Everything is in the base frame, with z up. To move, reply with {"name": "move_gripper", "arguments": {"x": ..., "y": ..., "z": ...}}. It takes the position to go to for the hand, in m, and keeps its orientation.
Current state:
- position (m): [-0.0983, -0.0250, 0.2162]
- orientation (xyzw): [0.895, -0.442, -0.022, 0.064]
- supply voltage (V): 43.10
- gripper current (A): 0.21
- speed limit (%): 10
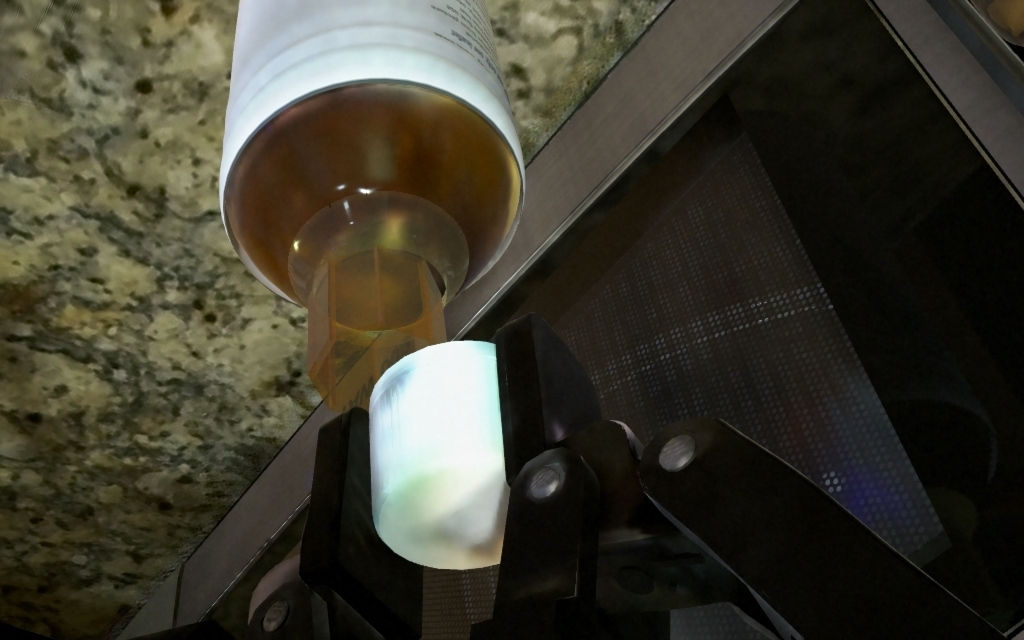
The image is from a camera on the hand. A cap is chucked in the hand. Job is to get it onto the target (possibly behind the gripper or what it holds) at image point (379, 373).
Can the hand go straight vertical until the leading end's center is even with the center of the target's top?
{"name": "move_gripper", "arguments": {"x": -0.0983, "y": -0.0250, "z": 0.2043}}
